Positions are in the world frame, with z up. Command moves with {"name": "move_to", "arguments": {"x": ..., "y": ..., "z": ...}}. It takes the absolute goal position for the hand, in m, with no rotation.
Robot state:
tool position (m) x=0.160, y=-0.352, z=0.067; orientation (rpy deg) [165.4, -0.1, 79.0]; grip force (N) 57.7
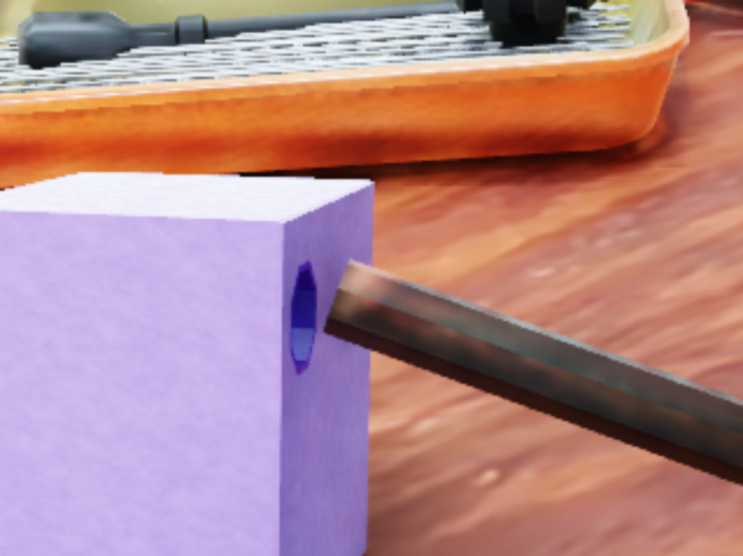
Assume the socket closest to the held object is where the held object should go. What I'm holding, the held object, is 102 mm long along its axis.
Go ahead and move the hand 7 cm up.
{"name": "move_to", "arguments": {"x": 0.160, "y": -0.352, "z": 0.137}}
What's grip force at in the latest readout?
57.7 N
